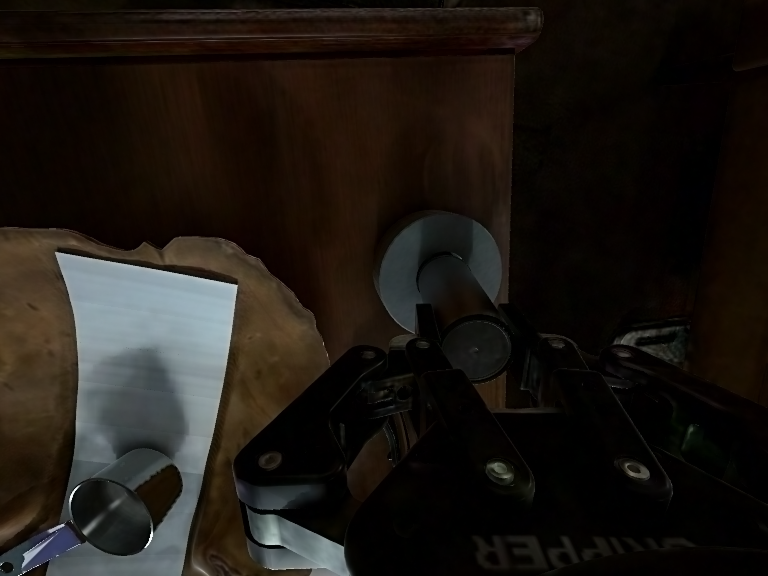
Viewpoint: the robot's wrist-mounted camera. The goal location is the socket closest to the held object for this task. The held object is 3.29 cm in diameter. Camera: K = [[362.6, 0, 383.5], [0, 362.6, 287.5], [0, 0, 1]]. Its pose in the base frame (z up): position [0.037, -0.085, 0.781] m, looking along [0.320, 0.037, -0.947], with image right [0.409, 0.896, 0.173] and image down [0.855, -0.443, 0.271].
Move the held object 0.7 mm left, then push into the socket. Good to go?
Not yet. That move goes the wrong way. Tilt the held object's tail end 10° right and 5° up in the image, pivoting on its leading end. Shift the held object 0.7 mm right. Then push it straight in.
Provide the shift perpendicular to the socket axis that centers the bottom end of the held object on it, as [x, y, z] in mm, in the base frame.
[0.1, 0.7, 0.0]
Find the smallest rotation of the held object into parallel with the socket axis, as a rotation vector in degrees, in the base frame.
[-11, -1, 0]
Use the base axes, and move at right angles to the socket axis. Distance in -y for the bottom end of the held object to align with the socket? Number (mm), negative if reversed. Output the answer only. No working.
-0.7
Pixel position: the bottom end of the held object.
(444, 281)
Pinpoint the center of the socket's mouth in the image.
(442, 278)
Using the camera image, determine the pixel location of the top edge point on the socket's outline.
(443, 251)
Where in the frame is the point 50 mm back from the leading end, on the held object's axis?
(461, 317)
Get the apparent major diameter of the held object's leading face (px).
55 px
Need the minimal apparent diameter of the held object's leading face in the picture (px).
50 px
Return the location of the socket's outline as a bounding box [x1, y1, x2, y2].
[416, 251, 468, 304]
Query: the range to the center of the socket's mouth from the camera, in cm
22.7 cm
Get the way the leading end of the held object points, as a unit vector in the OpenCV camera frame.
[0.00, -0.37, 0.93]
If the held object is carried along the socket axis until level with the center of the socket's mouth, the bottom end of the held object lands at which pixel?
(441, 278)
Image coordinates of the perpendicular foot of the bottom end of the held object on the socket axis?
(445, 280)
